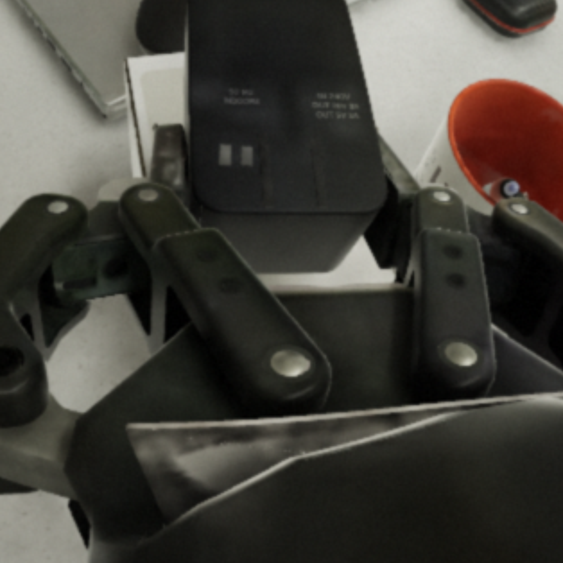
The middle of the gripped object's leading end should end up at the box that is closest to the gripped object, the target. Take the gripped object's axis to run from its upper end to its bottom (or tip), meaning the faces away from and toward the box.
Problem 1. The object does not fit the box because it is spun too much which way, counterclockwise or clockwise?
clockwise

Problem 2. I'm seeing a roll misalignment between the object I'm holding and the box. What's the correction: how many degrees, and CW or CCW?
10° CCW

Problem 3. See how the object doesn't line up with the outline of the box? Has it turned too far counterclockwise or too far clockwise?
clockwise

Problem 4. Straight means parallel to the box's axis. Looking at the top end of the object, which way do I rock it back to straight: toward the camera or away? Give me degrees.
Away from the camera, 5°

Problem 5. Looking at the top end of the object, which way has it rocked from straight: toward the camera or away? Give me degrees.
Toward the camera, 5°

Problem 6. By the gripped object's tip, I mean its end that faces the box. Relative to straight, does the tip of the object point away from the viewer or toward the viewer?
away

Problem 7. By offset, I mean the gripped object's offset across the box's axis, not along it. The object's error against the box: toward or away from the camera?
Toward
